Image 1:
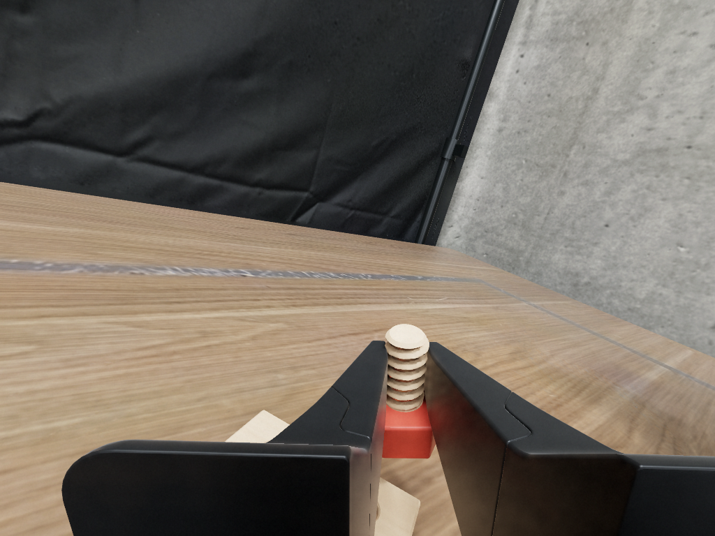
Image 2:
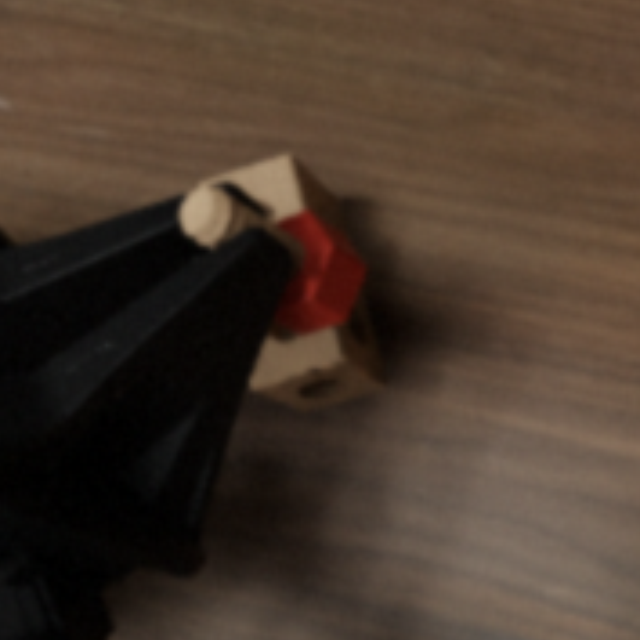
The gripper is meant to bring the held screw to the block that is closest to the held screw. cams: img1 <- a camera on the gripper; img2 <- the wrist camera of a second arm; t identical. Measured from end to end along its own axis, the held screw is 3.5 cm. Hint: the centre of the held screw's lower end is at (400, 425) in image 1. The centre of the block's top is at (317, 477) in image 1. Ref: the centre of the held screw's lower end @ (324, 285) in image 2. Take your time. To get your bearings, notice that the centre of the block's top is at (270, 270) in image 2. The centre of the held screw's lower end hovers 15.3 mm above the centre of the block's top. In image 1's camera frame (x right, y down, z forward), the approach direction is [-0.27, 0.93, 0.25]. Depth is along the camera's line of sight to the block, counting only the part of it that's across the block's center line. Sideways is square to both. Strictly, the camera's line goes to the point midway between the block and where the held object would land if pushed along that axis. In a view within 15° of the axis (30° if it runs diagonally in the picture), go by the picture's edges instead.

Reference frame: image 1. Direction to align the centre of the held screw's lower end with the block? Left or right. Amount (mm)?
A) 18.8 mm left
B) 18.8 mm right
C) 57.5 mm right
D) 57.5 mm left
A
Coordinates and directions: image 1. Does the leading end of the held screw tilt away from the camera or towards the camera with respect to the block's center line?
Away
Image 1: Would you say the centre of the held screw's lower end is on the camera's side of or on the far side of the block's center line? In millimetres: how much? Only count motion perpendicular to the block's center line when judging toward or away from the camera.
Far side, 16.7 mm
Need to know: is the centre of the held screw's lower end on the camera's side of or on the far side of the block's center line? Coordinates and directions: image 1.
Far side
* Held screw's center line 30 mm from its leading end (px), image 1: (406, 348)
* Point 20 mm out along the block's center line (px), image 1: (334, 422)
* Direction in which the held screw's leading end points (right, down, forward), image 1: [0.00, 0.92, 0.40]
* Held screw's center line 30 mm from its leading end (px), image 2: (219, 222)
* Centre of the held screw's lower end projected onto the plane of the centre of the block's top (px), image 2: (353, 307)
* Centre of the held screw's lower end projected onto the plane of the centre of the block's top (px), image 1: (387, 463)
